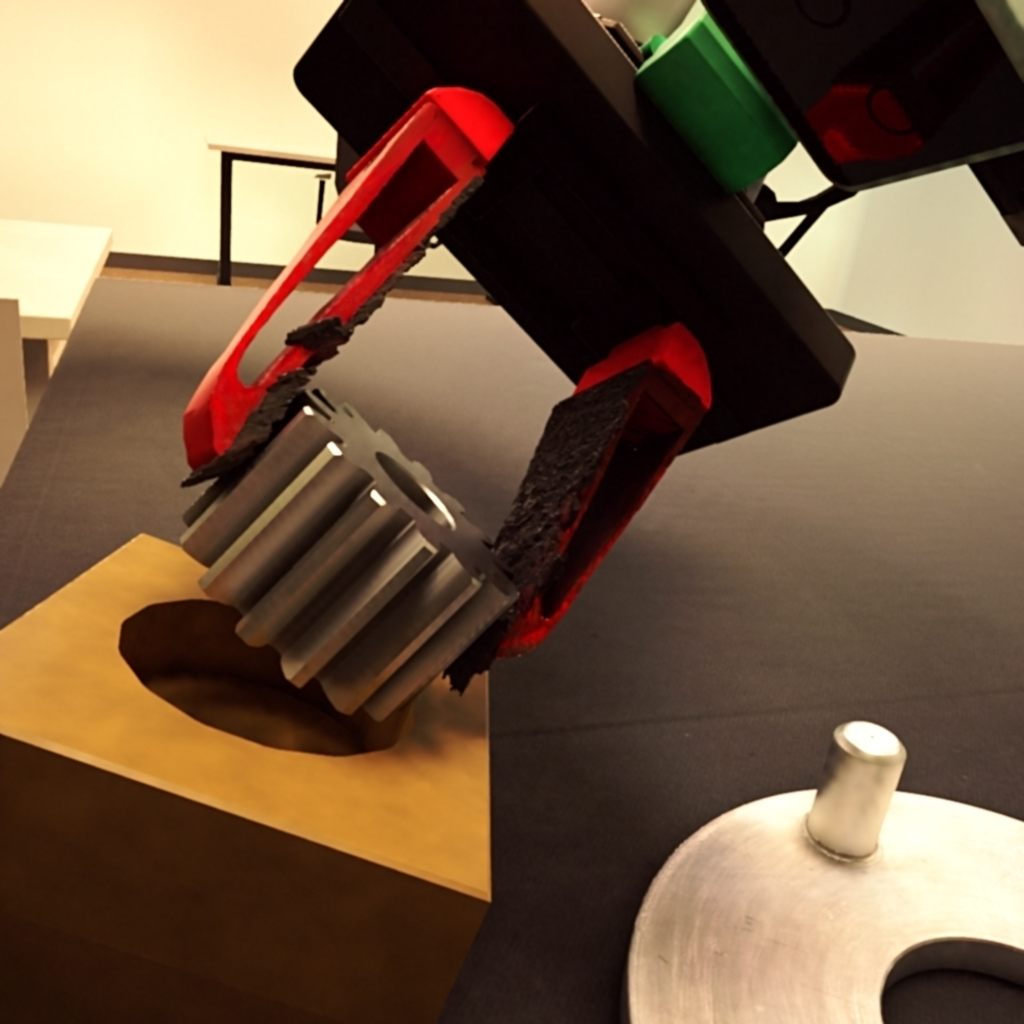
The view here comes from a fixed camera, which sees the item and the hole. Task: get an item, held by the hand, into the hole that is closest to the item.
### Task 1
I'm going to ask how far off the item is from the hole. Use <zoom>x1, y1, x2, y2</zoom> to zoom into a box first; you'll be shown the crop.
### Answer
<zoom>0, 280, 610, 890</zoom>
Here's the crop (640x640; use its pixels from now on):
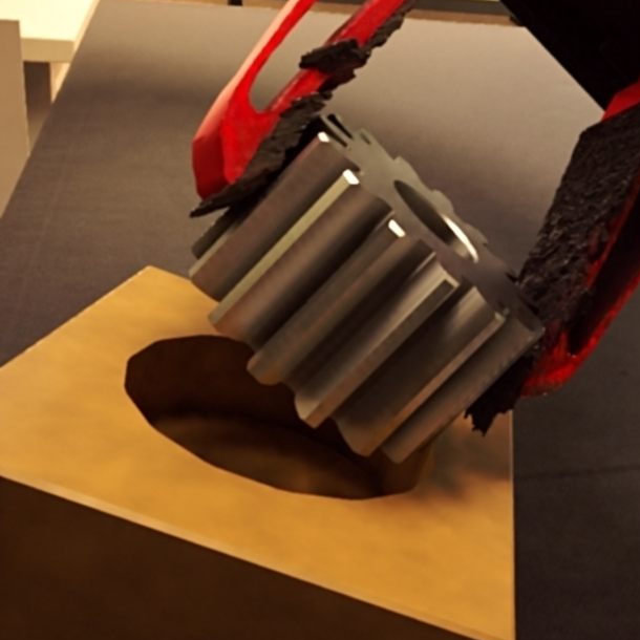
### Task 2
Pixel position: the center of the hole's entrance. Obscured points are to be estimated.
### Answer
(287, 408)
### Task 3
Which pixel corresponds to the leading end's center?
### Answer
(311, 347)
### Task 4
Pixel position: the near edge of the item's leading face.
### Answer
(287, 410)
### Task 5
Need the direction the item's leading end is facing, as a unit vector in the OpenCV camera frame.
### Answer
[-0.70, 0.70, 0.12]
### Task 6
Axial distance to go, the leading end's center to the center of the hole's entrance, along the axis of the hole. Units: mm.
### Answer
8.8 mm
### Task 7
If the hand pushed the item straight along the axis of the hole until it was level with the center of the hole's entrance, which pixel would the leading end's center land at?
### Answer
(290, 403)
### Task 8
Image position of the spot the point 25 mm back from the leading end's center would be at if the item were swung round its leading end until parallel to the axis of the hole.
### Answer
(373, 183)
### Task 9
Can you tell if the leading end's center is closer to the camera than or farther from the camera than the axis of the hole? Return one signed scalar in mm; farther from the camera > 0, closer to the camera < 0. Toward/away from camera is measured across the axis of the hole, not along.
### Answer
2.2
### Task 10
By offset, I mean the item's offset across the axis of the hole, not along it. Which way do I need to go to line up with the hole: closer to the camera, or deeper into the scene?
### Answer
Closer to the camera.
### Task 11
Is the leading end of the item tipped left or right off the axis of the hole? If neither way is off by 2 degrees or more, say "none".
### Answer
Left
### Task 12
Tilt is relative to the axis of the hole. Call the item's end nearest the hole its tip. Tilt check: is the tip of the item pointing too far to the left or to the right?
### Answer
left
